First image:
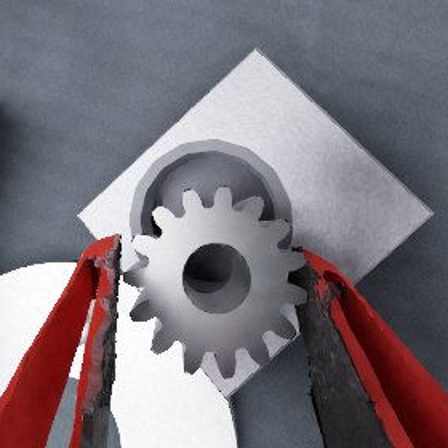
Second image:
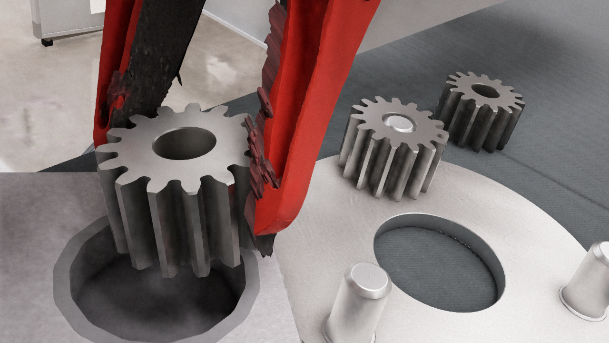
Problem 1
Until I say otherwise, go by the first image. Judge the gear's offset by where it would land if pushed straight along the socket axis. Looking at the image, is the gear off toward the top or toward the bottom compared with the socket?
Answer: It's off toward the bottom of the image.
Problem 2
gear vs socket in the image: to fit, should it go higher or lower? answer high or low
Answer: high
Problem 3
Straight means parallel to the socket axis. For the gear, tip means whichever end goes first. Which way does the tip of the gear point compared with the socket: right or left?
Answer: Left
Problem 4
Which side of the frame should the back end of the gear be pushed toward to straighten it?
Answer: Left
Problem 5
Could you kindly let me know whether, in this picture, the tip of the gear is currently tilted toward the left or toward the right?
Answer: The tip is tilted toward the left.
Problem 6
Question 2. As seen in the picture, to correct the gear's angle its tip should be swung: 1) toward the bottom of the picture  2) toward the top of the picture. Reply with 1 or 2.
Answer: 2
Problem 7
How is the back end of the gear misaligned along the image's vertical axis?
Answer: Tilted up
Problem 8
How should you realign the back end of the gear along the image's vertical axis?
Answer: Tilt it down
